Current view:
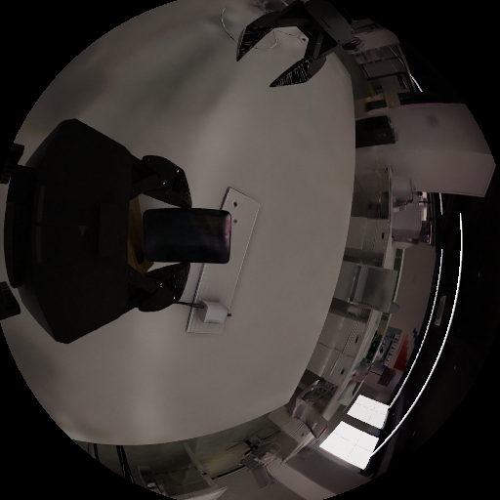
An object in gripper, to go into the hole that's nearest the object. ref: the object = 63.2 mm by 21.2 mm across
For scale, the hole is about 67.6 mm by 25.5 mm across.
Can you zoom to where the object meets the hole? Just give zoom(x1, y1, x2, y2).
zoom(90, 130, 270, 310)
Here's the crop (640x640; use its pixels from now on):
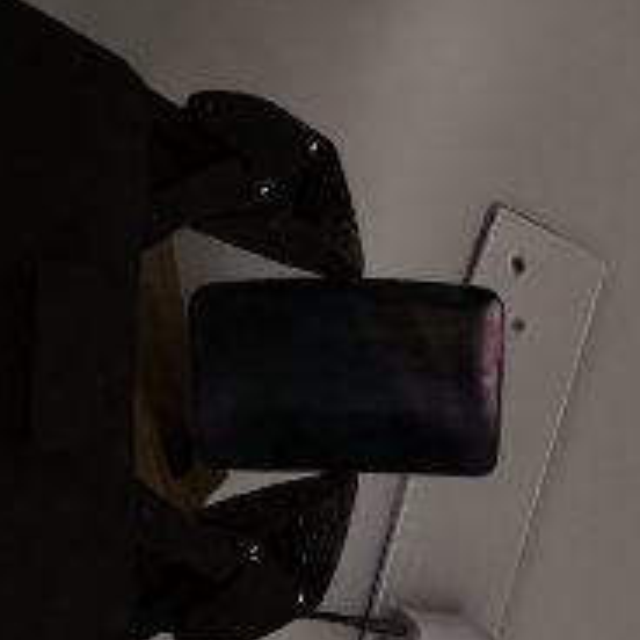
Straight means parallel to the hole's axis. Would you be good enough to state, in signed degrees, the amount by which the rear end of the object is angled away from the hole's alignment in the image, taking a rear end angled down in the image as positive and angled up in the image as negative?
+14°
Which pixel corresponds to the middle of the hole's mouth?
(160, 380)
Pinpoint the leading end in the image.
(193, 373)
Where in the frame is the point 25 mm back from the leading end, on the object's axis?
(261, 374)
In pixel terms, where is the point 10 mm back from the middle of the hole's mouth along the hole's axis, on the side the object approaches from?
(184, 373)
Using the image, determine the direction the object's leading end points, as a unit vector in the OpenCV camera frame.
[-0.99, -0.03, -0.17]
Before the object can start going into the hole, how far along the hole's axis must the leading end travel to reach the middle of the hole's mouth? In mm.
13.3 mm
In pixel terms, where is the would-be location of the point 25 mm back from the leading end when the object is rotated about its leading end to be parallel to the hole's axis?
(259, 356)
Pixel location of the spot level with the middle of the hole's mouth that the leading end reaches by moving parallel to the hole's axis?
(160, 382)
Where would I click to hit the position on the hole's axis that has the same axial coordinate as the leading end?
(193, 371)
